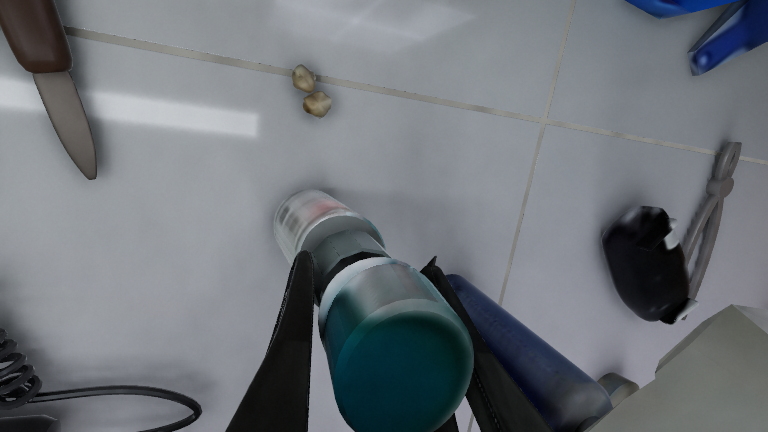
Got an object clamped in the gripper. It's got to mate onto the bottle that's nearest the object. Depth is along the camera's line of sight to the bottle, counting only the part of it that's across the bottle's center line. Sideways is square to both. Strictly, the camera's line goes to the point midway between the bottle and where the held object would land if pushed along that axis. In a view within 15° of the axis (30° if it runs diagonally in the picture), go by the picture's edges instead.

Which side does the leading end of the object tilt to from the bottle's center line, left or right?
Right
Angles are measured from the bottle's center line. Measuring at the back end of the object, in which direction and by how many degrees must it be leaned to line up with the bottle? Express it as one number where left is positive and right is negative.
-7°
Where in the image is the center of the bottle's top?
(361,290)
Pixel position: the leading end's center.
(378,324)
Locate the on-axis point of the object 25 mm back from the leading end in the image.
(401,388)
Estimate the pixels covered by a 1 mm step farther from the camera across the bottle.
2.5
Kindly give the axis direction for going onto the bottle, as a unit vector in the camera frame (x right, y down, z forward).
[-0.34, -0.27, 0.90]
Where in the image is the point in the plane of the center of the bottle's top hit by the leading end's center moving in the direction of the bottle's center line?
(359,293)
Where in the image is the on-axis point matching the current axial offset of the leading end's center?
(380,320)
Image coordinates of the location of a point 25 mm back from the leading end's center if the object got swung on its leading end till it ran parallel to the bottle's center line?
(414,384)
